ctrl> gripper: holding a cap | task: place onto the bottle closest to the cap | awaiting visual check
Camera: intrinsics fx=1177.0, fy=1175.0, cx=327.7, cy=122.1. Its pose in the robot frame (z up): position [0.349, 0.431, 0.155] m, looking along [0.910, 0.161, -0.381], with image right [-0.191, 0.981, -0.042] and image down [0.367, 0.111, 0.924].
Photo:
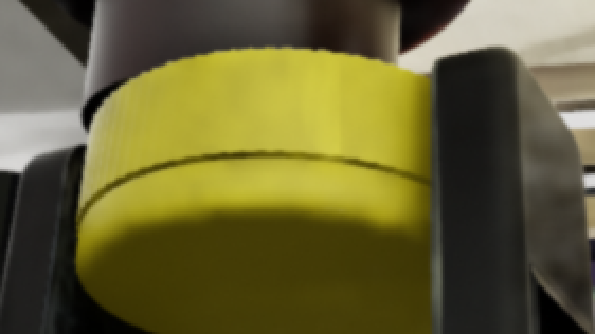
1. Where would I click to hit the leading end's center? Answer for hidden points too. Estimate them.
(294, 157)
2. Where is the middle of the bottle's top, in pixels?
(240, 134)
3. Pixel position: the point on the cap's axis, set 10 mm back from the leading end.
(289, 250)
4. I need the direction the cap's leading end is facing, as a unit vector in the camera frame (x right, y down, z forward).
[0.04, -0.87, 0.49]
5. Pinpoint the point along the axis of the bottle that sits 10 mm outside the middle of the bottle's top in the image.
(233, 227)
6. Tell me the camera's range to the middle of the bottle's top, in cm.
12.1 cm
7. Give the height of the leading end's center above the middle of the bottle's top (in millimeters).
3.3 mm
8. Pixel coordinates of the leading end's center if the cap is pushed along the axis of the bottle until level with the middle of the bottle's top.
(296, 125)
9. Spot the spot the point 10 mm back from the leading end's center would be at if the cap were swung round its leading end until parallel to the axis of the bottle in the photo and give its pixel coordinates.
(289, 254)
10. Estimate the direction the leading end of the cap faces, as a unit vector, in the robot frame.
[0.12, 0.02, -0.99]
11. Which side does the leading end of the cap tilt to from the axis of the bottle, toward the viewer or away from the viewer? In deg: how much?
away, 7 degrees
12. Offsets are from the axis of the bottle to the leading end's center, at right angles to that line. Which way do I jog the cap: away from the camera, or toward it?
away
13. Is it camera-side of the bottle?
Yes.
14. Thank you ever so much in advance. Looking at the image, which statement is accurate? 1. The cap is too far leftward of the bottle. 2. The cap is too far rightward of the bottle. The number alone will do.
2
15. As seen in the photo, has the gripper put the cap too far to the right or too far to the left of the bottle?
It has put it too far to the right.
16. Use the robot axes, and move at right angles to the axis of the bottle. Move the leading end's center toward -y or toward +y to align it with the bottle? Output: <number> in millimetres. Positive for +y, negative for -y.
-5.2
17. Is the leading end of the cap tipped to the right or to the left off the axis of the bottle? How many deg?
0 degrees
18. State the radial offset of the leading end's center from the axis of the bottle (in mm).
6.5 mm
